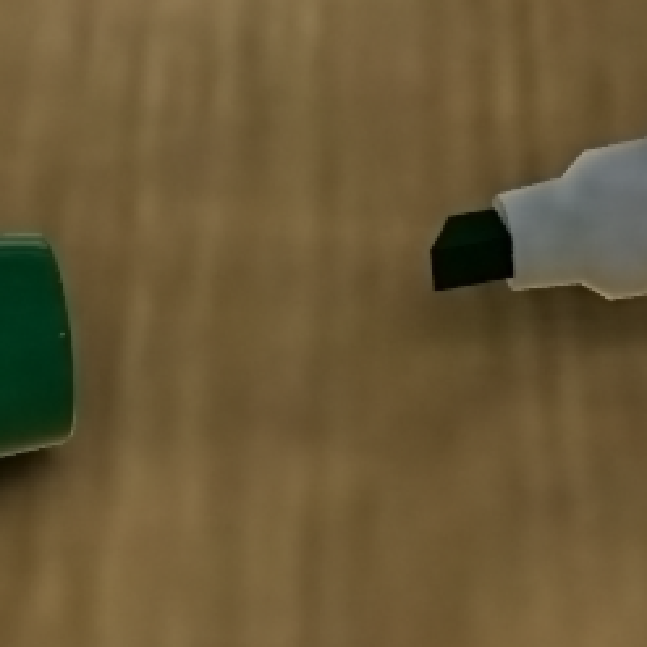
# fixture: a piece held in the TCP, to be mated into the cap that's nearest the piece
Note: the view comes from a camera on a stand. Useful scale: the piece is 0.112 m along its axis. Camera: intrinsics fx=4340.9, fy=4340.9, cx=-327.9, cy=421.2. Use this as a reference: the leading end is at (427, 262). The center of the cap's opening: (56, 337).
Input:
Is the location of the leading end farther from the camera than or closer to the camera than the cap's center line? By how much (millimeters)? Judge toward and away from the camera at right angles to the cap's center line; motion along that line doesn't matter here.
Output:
Closer, 1.6 mm

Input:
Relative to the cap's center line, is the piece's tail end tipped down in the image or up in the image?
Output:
Up

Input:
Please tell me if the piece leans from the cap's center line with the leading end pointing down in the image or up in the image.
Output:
Down

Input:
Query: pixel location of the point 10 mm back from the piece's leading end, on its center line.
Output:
(561, 238)

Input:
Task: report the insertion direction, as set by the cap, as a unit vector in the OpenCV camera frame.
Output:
[-0.99, 0.12, -0.05]

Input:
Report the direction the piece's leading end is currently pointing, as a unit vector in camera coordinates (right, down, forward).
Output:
[-0.98, 0.18, 0.03]

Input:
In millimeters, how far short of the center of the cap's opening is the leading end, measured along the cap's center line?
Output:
27.9 mm

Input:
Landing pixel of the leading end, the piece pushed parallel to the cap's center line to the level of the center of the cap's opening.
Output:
(55, 308)

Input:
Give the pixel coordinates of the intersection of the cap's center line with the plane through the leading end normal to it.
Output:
(426, 291)

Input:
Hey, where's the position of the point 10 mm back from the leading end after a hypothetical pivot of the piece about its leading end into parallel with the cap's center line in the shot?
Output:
(560, 246)

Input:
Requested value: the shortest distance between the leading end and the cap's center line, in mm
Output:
2.6 mm
